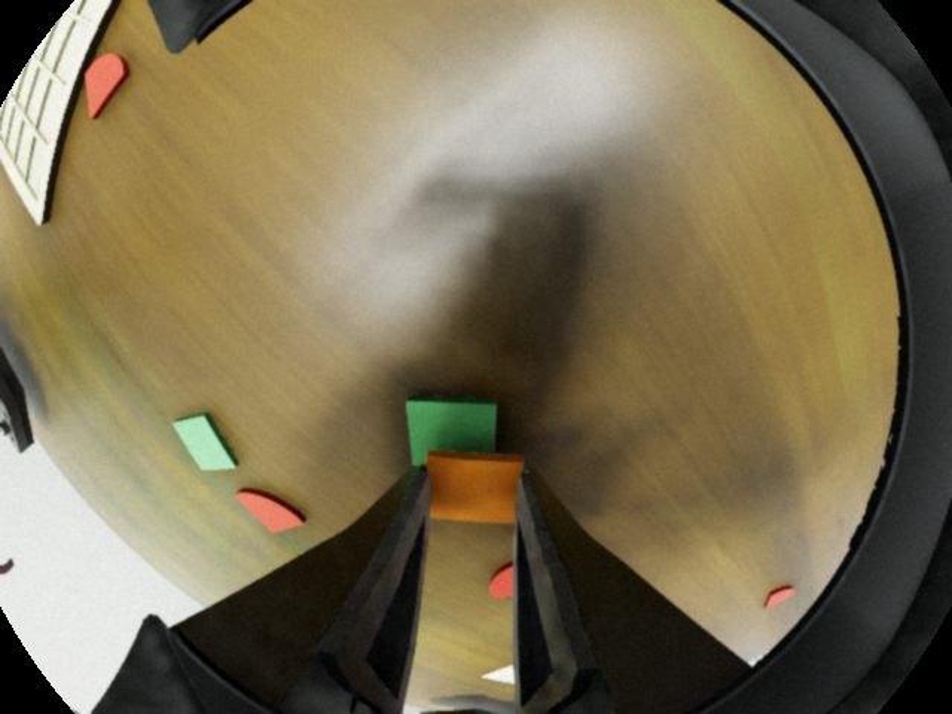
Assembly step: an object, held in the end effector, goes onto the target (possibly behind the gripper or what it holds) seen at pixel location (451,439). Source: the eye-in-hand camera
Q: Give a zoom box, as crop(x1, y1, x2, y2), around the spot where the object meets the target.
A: crop(360, 350, 580, 570)
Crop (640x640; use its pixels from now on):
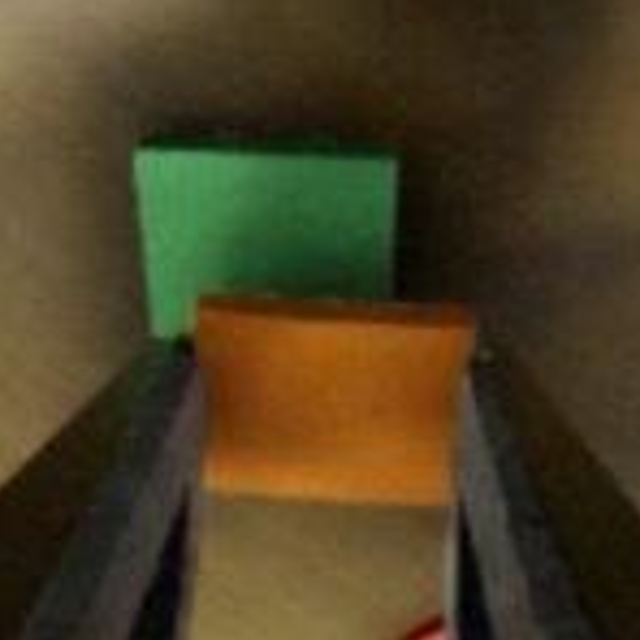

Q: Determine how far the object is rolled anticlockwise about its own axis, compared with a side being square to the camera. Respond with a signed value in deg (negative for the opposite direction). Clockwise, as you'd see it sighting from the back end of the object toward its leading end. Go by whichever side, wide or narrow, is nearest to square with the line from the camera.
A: 2

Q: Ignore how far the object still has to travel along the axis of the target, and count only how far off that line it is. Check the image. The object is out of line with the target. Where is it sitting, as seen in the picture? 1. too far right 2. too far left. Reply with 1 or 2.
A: 1

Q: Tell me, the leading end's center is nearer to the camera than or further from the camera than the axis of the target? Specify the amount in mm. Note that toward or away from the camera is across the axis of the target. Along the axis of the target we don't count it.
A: Further, 7.9 mm

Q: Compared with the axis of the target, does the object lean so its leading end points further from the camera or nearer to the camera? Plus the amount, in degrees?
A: Nearer, 1 degree

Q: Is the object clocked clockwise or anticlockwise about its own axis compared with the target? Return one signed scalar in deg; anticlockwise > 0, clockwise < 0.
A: -1
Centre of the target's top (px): [266, 261]
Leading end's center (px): [331, 394]
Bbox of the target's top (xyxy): [131, 147, 398, 360]
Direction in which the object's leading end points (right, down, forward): [0.06, -0.44, 0.90]
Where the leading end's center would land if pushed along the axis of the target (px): [337, 332]
